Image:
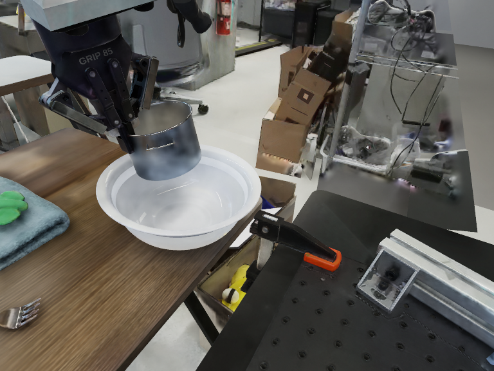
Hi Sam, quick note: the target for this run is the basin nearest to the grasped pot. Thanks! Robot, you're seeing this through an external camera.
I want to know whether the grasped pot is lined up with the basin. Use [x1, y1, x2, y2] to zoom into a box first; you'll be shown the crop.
[40, 60, 330, 350]
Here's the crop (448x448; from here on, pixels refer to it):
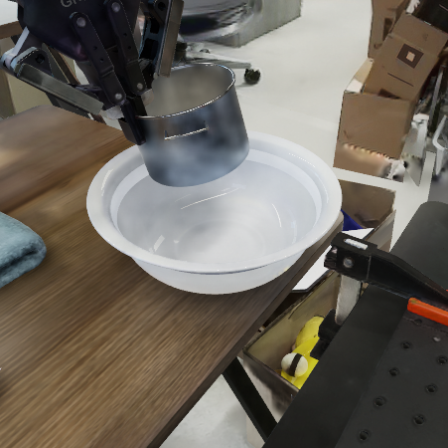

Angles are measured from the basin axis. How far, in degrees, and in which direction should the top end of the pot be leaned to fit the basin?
13° to the right

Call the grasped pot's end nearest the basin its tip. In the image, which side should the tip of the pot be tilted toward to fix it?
Left

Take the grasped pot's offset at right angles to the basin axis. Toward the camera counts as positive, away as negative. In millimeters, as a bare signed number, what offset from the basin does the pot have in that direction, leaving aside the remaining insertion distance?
-28.8
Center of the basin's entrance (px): (221, 188)
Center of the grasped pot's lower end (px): (199, 157)
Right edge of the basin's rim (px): (334, 183)
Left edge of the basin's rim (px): (98, 193)
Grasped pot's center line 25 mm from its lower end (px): (191, 132)
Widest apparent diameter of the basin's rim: 238 px
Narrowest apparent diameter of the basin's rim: 131 px
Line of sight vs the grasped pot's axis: 61°
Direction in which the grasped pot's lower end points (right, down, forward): [0.15, 0.80, 0.58]
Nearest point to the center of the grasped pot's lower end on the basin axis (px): (220, 174)
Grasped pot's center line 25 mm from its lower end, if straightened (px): (198, 131)
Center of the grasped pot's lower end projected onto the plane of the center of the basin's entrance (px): (200, 171)
